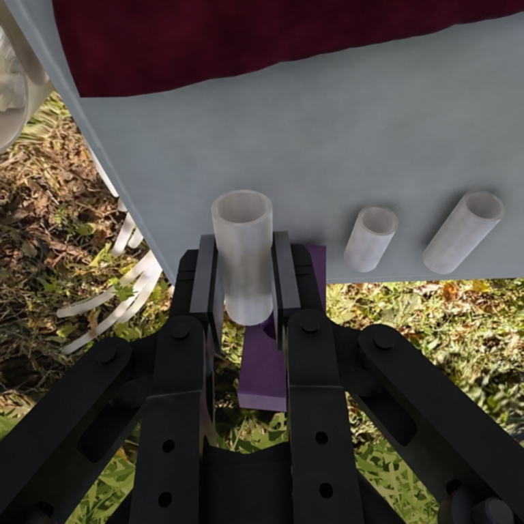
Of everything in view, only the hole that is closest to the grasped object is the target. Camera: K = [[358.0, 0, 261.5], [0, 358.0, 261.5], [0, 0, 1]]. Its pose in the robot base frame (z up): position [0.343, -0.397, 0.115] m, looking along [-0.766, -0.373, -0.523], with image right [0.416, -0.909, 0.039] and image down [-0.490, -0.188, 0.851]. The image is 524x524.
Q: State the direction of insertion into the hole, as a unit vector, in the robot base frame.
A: [-0.92, -0.40, 0.00]
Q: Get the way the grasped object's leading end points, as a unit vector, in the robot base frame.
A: [-0.88, -0.42, 0.23]
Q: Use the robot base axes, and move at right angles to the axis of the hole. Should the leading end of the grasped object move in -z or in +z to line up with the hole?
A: -z
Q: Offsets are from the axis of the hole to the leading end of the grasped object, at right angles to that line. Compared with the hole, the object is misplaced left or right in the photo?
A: Left
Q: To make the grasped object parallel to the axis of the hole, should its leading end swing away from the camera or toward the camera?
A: Away
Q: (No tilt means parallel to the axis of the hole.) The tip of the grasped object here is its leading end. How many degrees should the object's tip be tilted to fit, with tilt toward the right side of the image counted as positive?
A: -3.4°
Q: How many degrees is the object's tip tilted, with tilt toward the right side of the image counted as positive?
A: 3.4°
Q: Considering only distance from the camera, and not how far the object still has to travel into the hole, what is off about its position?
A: It is too close to the camera
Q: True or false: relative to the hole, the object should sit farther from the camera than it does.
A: True
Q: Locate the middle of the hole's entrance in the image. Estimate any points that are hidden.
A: (282,319)
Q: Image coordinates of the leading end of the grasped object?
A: (249,306)
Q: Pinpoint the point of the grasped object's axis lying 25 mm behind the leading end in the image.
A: (246,263)
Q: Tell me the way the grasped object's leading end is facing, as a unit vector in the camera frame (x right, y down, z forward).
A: [0.03, 0.71, 0.71]
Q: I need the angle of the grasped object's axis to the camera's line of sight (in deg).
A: 38.2
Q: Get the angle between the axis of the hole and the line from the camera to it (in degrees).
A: 22.9
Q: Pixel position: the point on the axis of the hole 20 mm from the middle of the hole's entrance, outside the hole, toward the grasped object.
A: (285,301)
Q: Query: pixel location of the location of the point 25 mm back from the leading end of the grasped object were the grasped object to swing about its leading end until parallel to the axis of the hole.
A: (248,276)
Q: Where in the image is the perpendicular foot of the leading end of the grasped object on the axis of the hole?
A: (287,293)
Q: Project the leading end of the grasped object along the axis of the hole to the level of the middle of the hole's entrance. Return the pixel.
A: (250,330)
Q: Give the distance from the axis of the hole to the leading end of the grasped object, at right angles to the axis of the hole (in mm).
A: 16.8
